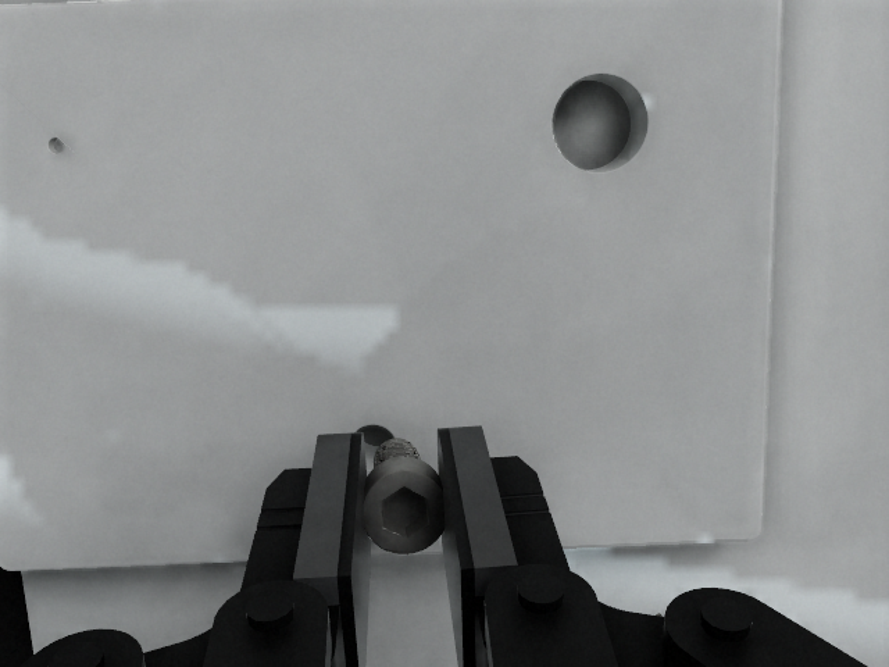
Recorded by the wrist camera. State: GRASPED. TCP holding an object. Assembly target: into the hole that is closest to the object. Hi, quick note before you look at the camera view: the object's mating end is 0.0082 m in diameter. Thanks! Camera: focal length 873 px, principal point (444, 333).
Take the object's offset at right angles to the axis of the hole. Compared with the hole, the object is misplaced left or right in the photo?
Right
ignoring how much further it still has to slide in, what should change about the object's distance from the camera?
make it farther
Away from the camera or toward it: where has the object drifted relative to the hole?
Toward it
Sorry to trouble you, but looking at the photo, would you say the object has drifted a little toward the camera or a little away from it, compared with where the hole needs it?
toward
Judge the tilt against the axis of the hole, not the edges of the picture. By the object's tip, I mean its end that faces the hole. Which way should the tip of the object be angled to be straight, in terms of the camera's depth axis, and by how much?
Toward the camera, 6°
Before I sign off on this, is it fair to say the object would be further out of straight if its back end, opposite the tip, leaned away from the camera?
No
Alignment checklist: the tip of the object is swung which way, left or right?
left
